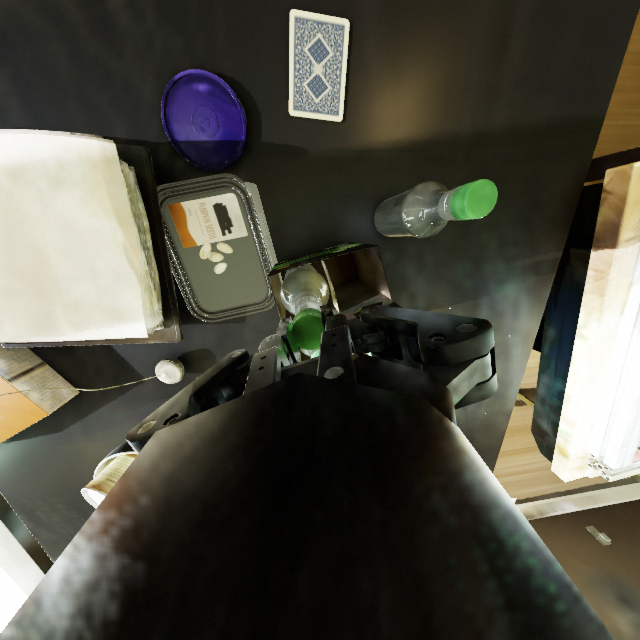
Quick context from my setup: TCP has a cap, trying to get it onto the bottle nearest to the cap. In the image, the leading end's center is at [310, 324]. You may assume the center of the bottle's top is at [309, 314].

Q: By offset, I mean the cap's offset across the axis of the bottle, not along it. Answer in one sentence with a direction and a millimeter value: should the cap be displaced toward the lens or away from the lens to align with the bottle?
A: It should be displaced 4 mm toward the lens.
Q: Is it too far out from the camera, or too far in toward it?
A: Too far out from the camera, 4 mm.
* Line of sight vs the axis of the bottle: 18.5 deg
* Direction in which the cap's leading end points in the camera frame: [-0.06, -0.35, 0.94]
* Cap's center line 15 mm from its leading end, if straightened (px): [311, 332]
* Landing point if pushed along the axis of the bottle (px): [309, 319]
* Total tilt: 3.3 deg
